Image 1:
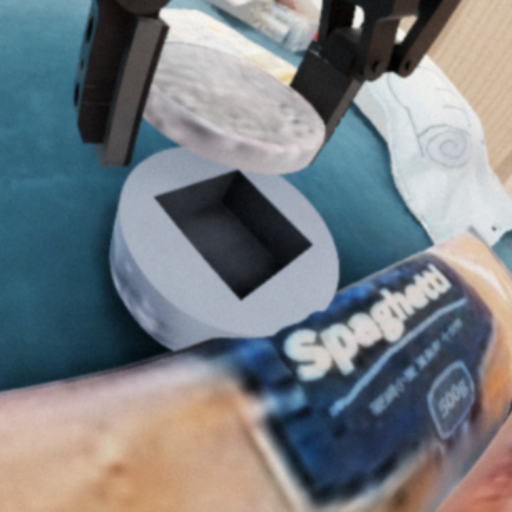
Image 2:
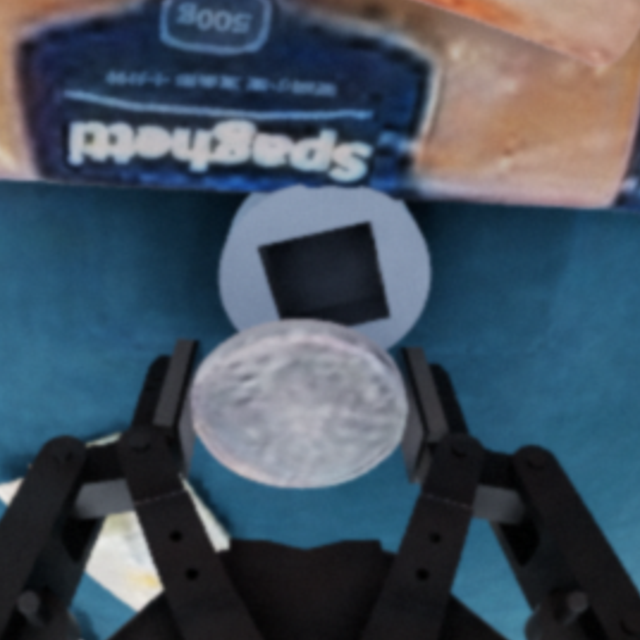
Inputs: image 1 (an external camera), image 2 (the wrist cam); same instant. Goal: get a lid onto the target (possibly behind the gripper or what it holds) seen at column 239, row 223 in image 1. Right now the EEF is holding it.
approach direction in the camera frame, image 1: [-0.44, 0.71, 0.55]
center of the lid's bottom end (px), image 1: (225, 104)
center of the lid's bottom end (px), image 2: (298, 405)
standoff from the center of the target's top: 13 mm
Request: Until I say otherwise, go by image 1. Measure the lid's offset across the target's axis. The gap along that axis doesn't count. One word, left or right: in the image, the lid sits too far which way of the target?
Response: left
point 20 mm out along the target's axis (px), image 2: (331, 322)
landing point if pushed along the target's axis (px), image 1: (209, 138)
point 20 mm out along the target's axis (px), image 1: (277, 164)
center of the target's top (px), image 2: (326, 283)
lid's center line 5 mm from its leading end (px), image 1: (232, 90)
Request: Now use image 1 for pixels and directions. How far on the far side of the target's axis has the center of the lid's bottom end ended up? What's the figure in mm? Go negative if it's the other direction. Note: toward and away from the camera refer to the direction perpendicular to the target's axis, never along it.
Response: 29
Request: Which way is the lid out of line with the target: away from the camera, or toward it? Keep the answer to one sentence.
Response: It is out of line away from the camera.
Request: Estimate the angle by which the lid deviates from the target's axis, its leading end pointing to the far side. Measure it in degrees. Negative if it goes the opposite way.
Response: -1
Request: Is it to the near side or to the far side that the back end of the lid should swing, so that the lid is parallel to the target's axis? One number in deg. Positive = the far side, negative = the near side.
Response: -1
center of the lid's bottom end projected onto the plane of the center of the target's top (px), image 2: (297, 378)
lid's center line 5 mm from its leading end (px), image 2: (298, 417)
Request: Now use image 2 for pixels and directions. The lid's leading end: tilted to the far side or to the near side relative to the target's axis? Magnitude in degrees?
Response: 1° to the near side
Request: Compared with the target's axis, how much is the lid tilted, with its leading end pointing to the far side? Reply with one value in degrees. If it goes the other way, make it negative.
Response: -1
